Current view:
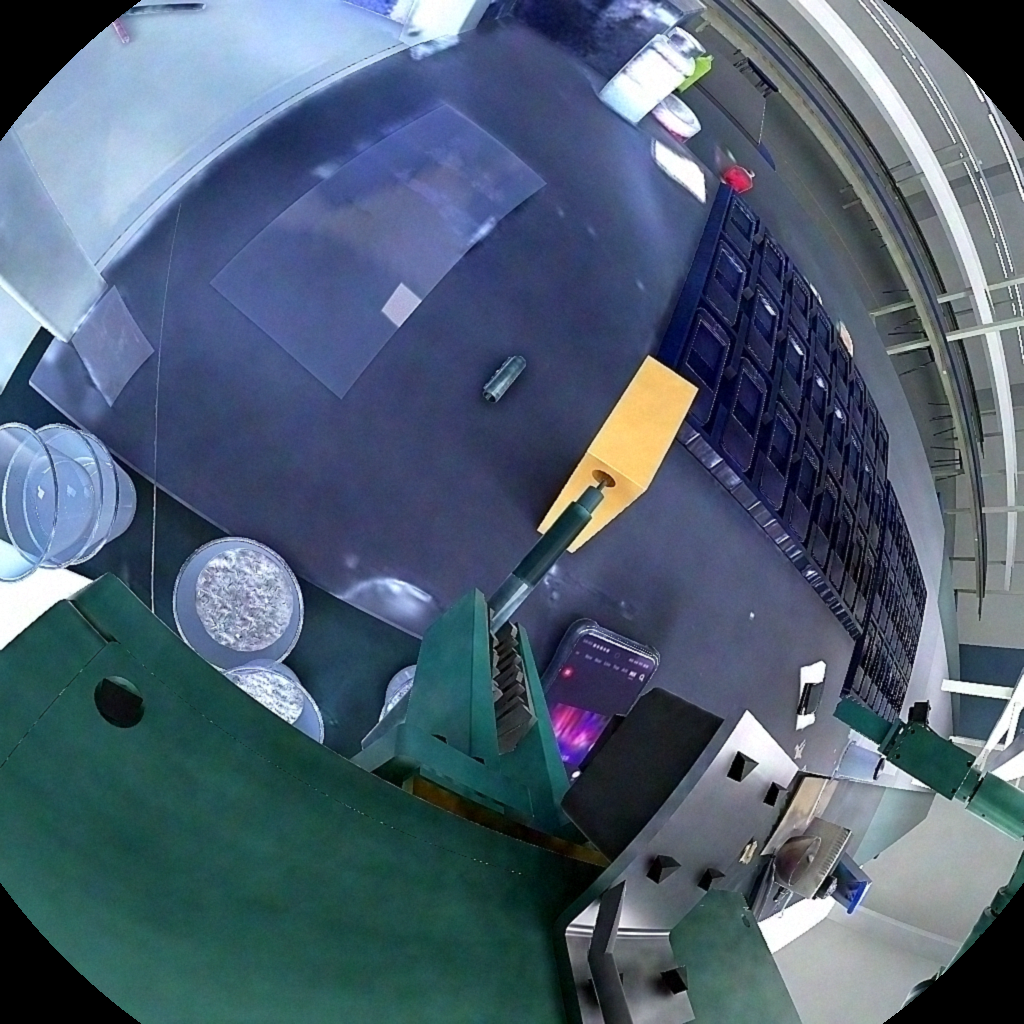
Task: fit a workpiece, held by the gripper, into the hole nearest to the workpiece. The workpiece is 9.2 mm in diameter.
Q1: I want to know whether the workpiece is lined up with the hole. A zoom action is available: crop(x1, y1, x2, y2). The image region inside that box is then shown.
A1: crop(510, 420, 680, 590)
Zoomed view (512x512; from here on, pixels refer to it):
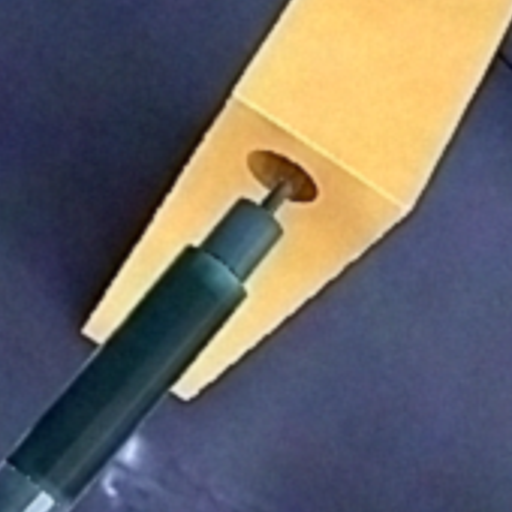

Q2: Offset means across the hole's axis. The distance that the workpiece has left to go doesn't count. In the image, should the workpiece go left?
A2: Yes

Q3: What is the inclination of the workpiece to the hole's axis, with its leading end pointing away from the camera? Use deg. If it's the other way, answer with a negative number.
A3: -7

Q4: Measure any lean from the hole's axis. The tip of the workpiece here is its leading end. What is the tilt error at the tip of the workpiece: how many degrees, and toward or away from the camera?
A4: 7° toward the camera
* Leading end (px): [288, 181]

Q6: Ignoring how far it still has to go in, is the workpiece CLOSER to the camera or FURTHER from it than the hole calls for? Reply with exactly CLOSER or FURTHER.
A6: CLOSER

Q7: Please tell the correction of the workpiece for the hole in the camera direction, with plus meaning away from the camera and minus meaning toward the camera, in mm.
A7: +9.7 mm
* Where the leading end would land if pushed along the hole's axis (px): [308, 148]
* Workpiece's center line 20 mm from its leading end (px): [181, 312]
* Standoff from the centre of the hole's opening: 5.1 mm

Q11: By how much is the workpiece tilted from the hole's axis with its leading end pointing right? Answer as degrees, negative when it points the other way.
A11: 7

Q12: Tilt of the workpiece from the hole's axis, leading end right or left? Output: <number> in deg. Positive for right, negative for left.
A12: 7
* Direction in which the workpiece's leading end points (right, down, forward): [0.65, -0.74, 0.16]
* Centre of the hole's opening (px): [281, 176]
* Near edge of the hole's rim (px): [291, 160]
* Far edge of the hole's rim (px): [272, 192]
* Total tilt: 10°
